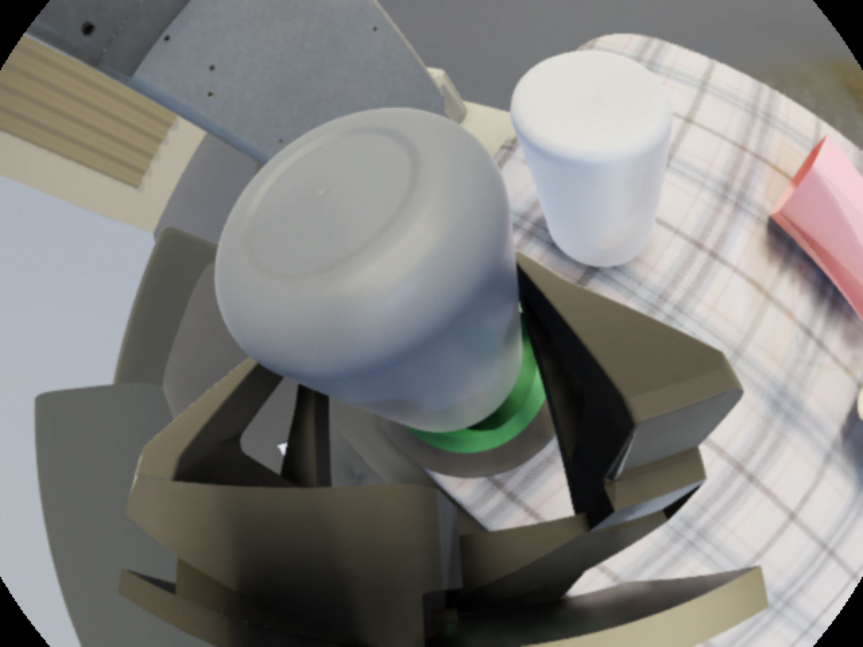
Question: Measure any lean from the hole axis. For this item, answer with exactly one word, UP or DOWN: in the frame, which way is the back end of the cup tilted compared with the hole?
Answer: UP
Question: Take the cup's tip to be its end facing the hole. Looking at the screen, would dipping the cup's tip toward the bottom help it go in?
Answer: No
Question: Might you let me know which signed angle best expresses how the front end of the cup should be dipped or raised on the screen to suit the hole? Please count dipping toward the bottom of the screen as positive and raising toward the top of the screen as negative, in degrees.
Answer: -12.9°
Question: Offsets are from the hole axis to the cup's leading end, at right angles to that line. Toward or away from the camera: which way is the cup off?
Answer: Away from the camera
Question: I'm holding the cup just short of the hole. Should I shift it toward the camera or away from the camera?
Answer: I should shift it toward the camera.
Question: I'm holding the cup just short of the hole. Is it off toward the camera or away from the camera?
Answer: It's off away from the camera.
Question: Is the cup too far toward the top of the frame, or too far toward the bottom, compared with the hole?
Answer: Too far toward the top
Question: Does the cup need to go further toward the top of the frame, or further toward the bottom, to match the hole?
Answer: Further toward the bottom
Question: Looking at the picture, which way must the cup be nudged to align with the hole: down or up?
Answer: Down
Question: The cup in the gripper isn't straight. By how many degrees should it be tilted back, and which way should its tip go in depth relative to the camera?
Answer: 9.0°, tip toward the camera
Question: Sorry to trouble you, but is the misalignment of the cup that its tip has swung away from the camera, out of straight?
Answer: Yes
